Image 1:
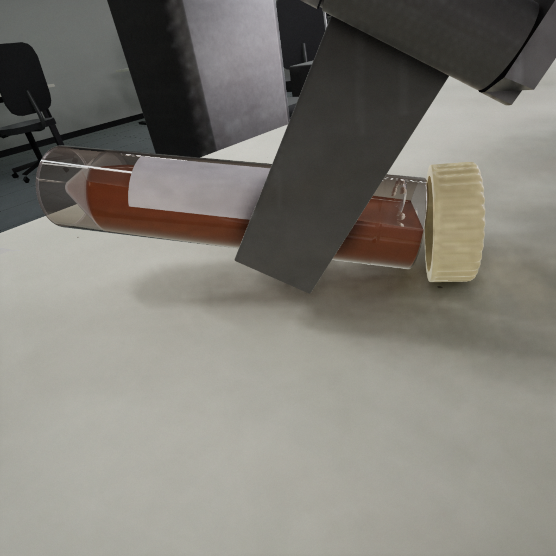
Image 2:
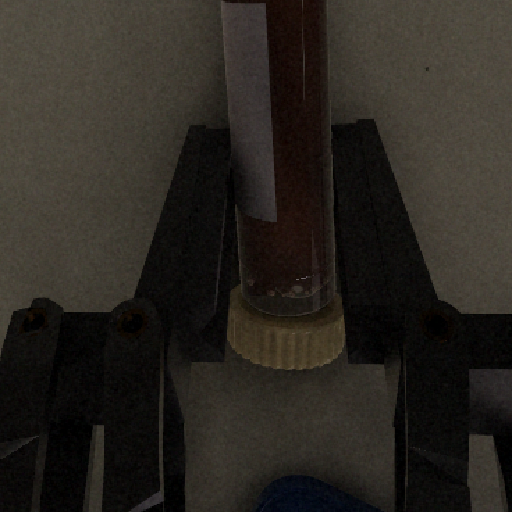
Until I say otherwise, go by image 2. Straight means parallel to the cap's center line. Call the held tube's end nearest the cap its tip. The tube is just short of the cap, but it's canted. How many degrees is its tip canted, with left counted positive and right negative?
-4°

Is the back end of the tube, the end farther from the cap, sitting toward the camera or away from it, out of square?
Toward the camera

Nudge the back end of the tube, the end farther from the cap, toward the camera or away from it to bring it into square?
Away from it
